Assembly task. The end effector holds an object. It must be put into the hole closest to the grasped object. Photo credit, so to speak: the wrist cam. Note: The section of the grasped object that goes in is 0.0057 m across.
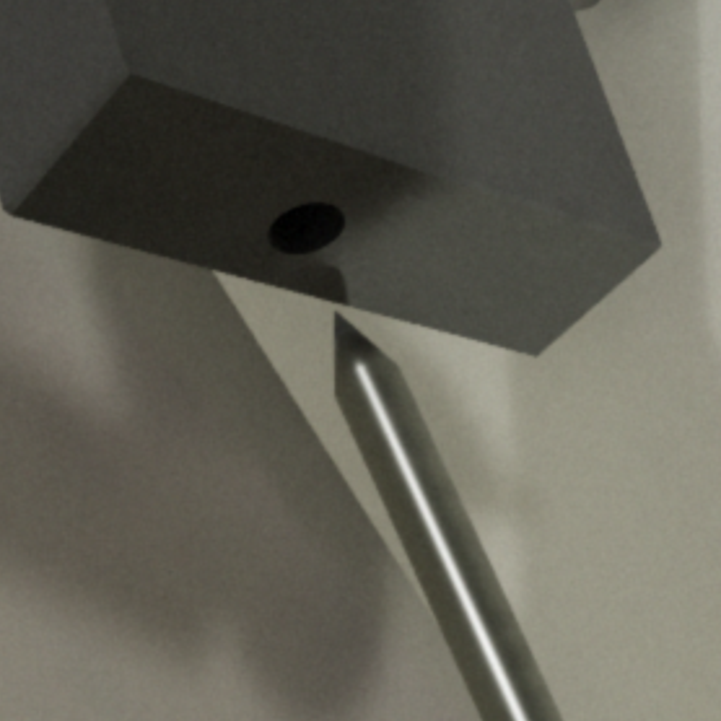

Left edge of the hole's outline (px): [268, 241]

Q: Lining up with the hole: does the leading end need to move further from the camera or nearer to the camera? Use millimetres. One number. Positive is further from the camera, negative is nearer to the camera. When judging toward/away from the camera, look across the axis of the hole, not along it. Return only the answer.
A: 0
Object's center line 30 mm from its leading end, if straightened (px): [442, 642]
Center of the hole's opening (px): [306, 229]

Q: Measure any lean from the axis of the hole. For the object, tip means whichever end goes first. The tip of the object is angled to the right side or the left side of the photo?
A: It is angled to the left side.
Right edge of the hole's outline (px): [344, 217]
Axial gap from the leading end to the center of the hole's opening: 7 mm

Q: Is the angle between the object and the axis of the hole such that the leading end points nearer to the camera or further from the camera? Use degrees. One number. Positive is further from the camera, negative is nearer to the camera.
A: -4

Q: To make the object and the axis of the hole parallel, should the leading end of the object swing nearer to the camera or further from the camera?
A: Further
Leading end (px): [333, 308]
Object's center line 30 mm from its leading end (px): [483, 639]
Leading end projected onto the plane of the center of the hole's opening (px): [308, 230]
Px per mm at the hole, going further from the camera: 7.6
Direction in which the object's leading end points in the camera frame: [-0.41, -0.89, 0.22]
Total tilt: 7 degrees
